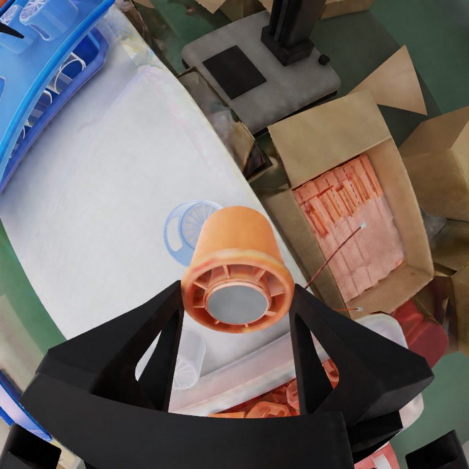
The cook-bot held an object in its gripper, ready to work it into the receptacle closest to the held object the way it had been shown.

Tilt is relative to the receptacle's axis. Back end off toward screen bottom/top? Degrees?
Toward screen bottom, 23°
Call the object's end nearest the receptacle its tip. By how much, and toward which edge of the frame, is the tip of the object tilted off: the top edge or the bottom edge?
23° toward the top edge
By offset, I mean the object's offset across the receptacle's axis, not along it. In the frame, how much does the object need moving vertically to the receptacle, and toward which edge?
2.0 mm, toward the bottom edge
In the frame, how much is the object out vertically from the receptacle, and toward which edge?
2.0 mm, toward the top edge
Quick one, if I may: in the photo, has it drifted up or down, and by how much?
Up, 2.0 mm
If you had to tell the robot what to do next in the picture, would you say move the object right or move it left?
I'd say move it left.
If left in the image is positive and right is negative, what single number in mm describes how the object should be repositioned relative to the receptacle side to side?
+32.2 mm
